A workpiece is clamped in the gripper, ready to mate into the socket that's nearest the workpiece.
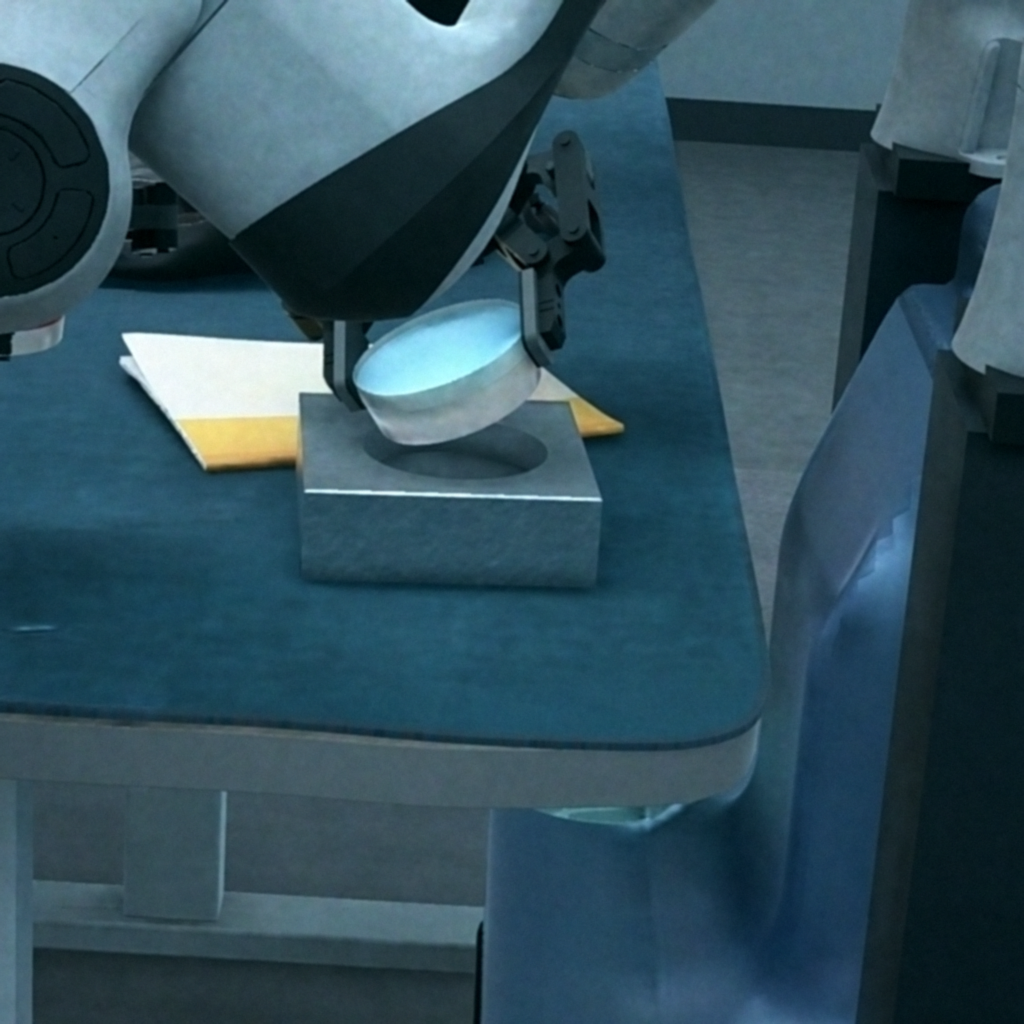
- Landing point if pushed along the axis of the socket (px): [458, 448]
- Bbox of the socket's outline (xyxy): [361, 417, 548, 479]
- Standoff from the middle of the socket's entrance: 21.7 mm
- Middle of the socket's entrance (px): [455, 447]
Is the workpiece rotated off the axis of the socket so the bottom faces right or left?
Right
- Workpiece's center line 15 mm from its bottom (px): [449, 369]
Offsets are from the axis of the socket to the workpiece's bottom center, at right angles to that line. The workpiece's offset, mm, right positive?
1.4 mm
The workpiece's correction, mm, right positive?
-1.4 mm
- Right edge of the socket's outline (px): [548, 453]
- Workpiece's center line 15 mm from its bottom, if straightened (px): [463, 366]
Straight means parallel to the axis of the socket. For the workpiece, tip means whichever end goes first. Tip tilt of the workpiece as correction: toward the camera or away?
As correction, the tip should be tilted 8° toward the camera.
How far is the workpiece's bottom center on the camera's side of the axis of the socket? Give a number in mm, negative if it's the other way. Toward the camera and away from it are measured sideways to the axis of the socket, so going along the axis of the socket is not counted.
0.5
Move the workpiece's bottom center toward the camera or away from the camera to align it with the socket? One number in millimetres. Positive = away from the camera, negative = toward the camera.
0.5
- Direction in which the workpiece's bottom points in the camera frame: [0.33, 0.83, 0.45]
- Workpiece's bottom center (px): [461, 400]
